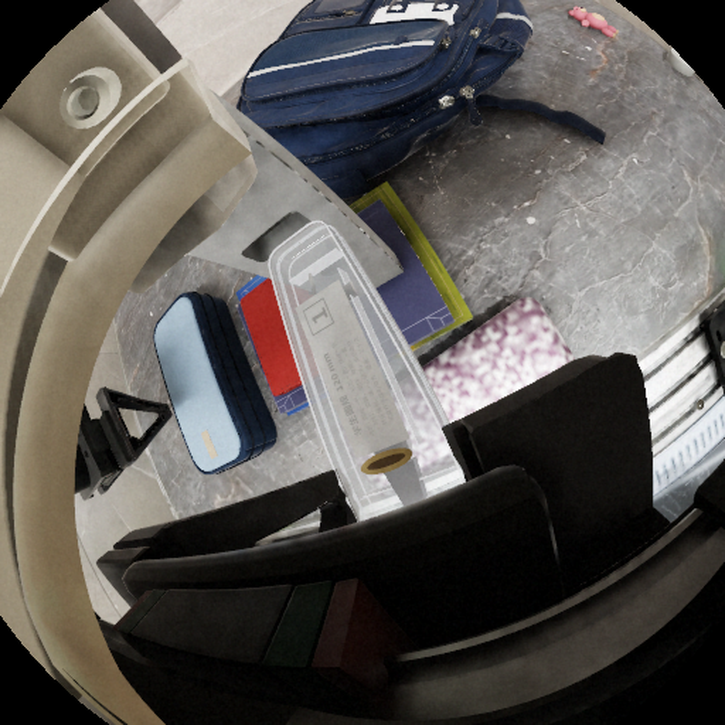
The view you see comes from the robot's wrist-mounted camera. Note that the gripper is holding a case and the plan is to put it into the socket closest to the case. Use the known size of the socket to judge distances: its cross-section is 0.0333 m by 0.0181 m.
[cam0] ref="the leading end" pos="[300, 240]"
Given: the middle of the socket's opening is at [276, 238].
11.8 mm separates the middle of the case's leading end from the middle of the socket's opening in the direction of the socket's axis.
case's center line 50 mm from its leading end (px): [346, 346]
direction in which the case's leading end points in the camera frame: [-0.40, -0.90, 0.18]
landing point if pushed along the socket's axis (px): [292, 220]
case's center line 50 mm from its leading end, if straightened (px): [349, 346]

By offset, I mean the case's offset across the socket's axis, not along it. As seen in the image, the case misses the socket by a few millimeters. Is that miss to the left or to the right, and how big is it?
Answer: To the right, 9 mm

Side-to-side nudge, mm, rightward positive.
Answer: -9 mm

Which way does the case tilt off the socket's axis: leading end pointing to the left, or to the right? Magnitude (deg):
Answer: right, 1°

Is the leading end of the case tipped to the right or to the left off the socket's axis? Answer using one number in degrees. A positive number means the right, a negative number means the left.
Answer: 1

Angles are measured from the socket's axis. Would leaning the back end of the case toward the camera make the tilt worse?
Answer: Yes

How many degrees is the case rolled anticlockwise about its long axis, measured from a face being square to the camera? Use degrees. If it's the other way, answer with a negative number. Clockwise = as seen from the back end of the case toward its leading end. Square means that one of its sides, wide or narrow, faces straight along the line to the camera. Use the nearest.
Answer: 22

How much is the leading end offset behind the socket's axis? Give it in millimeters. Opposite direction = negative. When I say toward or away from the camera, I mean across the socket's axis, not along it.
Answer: -8

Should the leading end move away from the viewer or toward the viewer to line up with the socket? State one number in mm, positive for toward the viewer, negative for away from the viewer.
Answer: -8

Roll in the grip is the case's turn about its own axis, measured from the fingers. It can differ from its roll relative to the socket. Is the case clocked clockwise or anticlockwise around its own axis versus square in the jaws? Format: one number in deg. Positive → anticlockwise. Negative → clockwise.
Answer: 10
